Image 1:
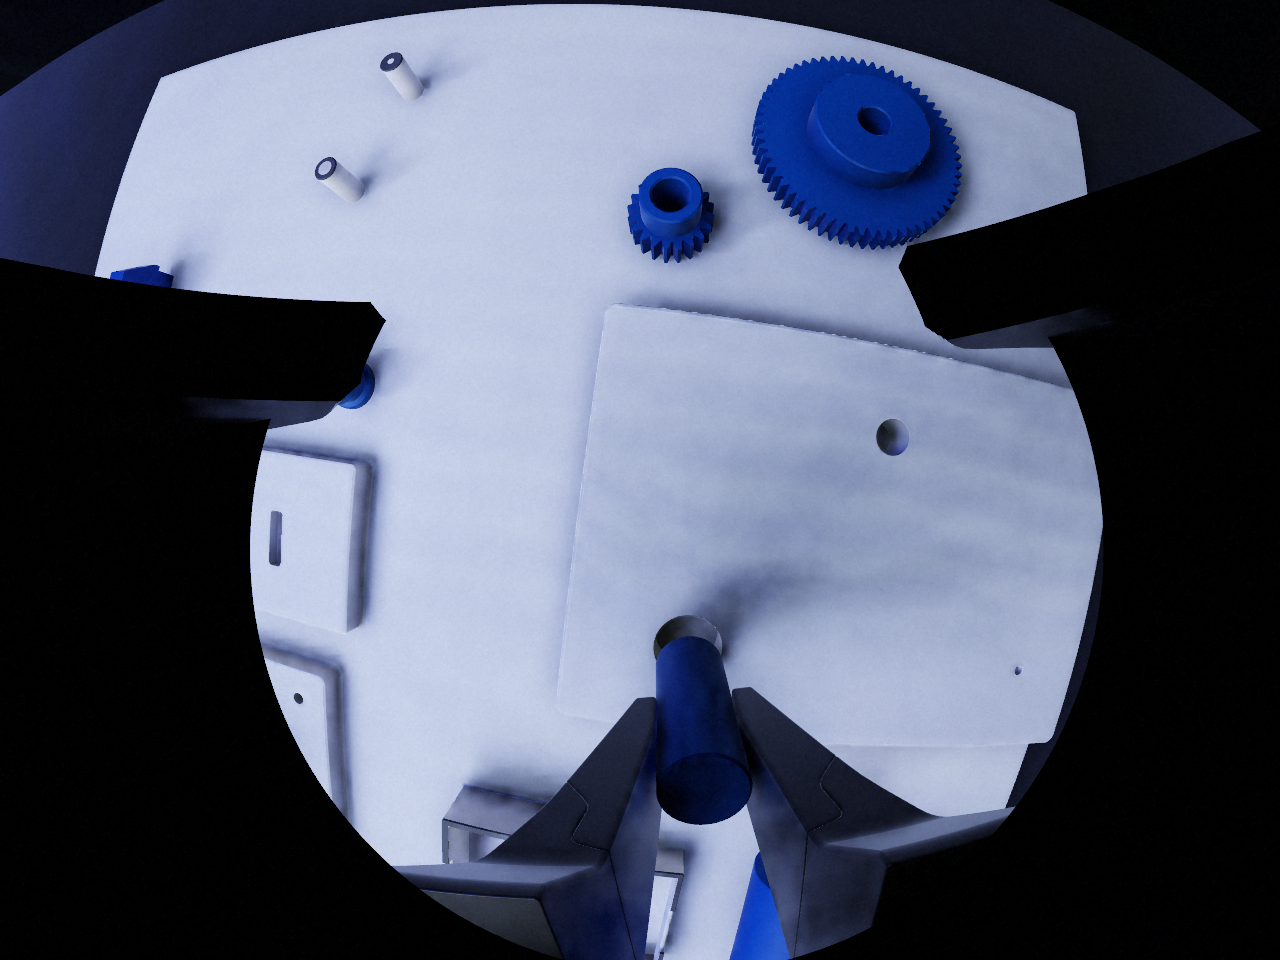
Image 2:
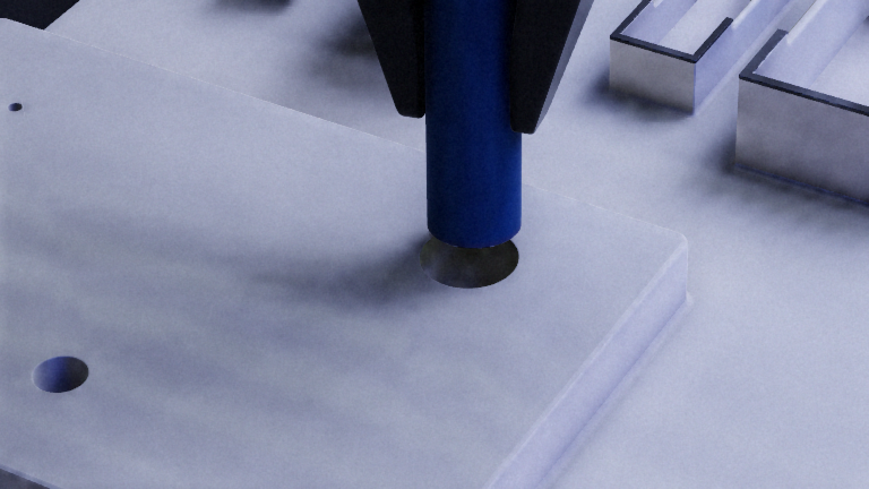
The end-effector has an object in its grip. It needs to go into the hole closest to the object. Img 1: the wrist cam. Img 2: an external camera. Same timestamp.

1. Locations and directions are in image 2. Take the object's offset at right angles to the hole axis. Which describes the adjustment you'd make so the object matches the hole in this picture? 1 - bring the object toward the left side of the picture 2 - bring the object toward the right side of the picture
1
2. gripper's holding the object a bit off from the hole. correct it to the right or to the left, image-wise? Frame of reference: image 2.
to the left
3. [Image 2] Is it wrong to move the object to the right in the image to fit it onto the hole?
Yes
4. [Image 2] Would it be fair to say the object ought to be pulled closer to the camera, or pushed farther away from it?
pulled
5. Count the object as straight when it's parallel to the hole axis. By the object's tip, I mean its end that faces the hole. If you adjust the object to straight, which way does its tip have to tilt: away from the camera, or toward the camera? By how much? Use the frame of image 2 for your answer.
Away from the camera, 6 degrees
